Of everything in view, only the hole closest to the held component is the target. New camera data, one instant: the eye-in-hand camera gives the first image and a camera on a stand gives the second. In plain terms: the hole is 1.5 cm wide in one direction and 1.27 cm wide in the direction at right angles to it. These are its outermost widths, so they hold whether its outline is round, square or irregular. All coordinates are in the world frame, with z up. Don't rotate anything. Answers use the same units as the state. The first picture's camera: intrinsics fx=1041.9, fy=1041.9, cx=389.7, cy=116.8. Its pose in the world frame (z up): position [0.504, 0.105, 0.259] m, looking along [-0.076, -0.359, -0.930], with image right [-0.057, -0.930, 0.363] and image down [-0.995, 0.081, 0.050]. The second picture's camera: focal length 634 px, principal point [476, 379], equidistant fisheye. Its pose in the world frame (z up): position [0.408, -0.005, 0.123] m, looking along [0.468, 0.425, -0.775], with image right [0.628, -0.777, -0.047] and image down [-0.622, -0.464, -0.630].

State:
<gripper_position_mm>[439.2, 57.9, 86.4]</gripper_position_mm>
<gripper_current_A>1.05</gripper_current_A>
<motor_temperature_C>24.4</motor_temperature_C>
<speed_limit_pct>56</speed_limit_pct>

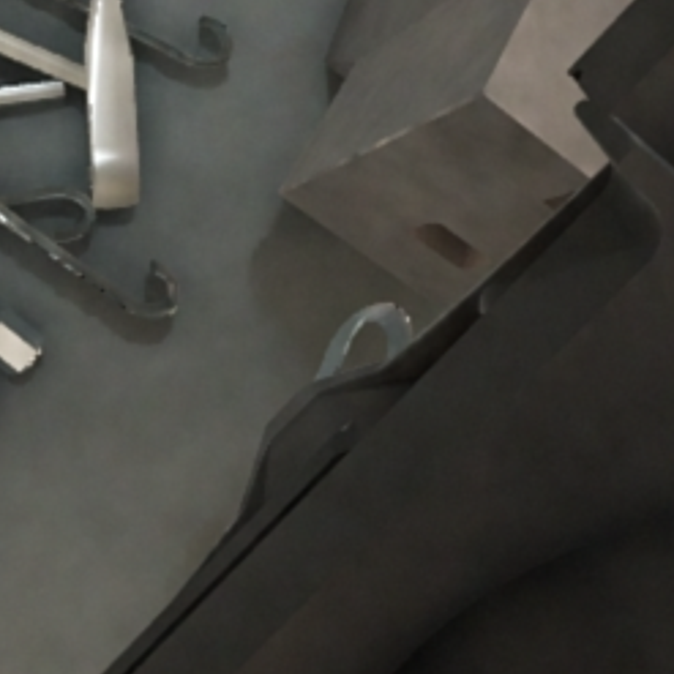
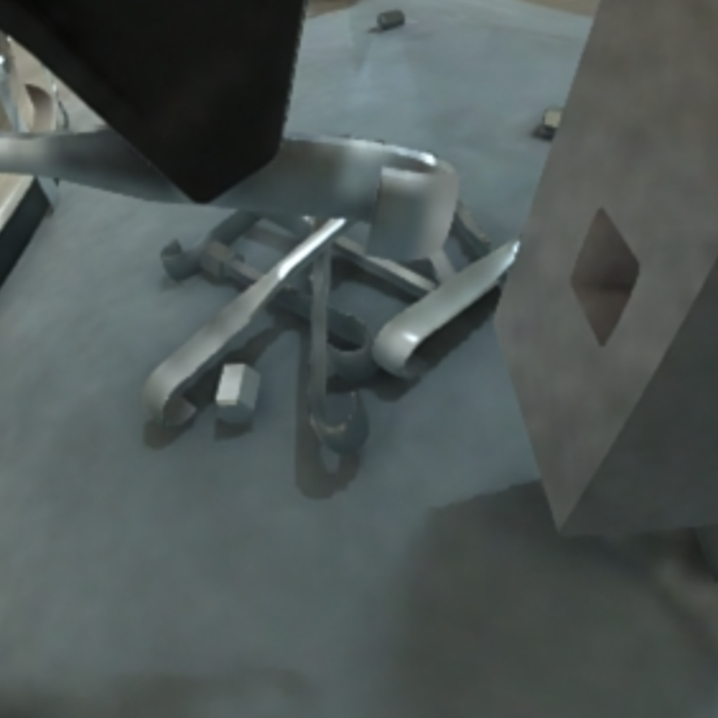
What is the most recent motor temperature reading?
24.4 C
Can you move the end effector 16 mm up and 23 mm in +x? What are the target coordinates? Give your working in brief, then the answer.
Now at [439.2, 57.9, 86.4]
Move by [23.0, 0.0, 16.0]
x: 439.2 + 23.0 = 462.2
y: 57.9 + 0.0 = 57.9
z: 86.4 + 16.0 = 102.4
Answer: [462.2, 57.9, 102.4]
